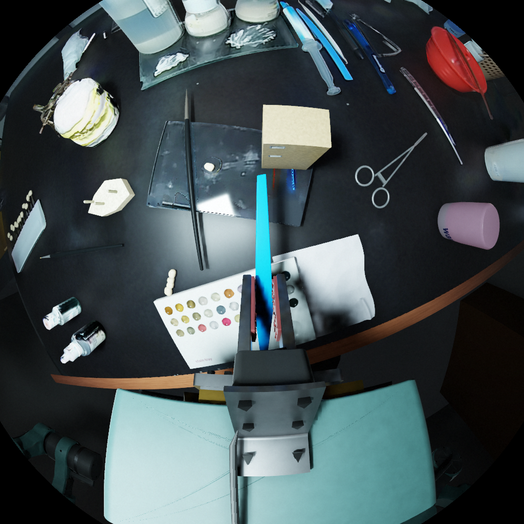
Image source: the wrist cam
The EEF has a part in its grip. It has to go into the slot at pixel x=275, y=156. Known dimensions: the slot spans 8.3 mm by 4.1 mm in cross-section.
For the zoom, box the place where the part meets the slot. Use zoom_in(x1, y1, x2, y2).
zoom_in(220, 120, 320, 220)
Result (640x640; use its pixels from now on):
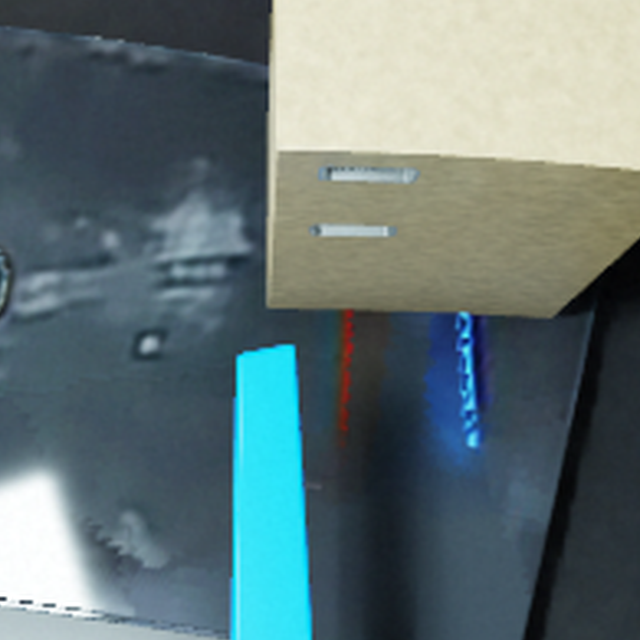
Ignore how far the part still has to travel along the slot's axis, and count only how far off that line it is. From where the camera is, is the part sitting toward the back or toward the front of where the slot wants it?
front
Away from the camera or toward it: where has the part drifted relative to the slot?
Toward it
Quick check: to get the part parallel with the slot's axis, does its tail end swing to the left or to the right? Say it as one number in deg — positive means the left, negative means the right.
1
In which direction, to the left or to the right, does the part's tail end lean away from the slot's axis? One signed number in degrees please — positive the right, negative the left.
1
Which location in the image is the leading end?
[266, 346]
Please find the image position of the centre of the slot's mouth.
[353, 230]
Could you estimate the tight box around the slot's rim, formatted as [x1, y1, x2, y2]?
[312, 225, 393, 236]
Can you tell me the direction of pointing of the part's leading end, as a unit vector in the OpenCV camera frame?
[-0.02, -0.98, -0.22]
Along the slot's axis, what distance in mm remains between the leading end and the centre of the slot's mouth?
13 mm
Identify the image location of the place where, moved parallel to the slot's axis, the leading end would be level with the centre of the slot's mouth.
[266, 225]
